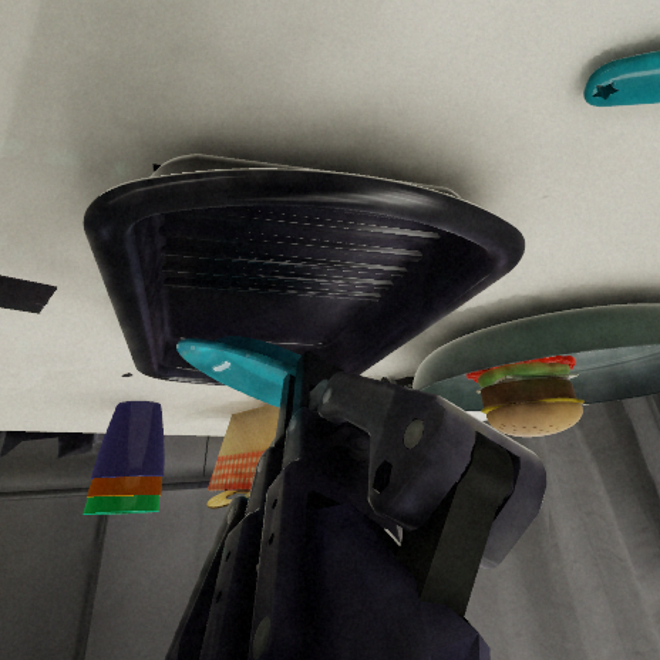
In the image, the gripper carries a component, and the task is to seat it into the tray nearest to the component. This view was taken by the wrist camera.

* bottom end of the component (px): (279, 365)
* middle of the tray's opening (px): (278, 335)
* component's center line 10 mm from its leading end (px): (271, 384)
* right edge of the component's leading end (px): (342, 388)
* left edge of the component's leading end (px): (218, 342)
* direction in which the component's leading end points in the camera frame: [0.32, -0.79, 0.52]
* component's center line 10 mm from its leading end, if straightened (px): (279, 385)
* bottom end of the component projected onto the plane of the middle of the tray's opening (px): (279, 336)

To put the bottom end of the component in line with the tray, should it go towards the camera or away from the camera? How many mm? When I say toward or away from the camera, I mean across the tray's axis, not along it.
Can't tell exactly from this view: probably between 9.0 mm towards and 2.0 mm away. I'd look again from closer, or from another side.

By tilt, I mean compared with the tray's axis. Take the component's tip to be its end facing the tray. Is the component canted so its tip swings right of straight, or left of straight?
Right
